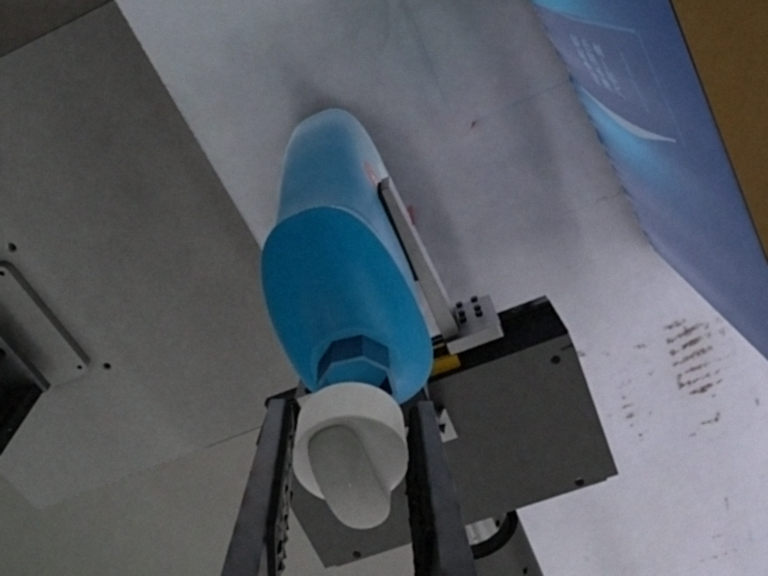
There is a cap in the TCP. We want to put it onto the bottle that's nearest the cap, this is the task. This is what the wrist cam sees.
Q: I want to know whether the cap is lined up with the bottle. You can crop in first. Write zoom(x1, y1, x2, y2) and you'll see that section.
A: zoom(200, 306, 470, 576)
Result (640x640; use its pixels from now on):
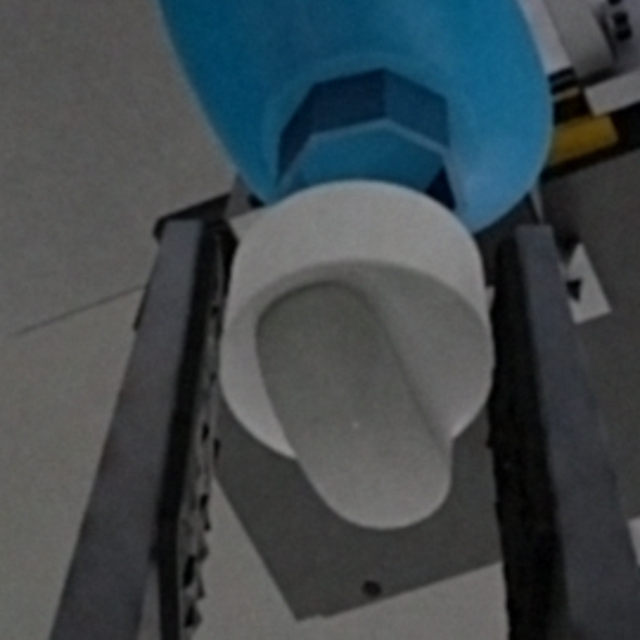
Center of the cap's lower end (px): [357, 281]
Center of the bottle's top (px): [372, 197]
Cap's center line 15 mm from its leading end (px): [357, 366]
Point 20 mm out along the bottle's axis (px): [374, 295]
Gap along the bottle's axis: 19.3 mm
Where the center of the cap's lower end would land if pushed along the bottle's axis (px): [357, 187]
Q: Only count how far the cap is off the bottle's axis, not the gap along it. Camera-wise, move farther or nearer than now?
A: Farther
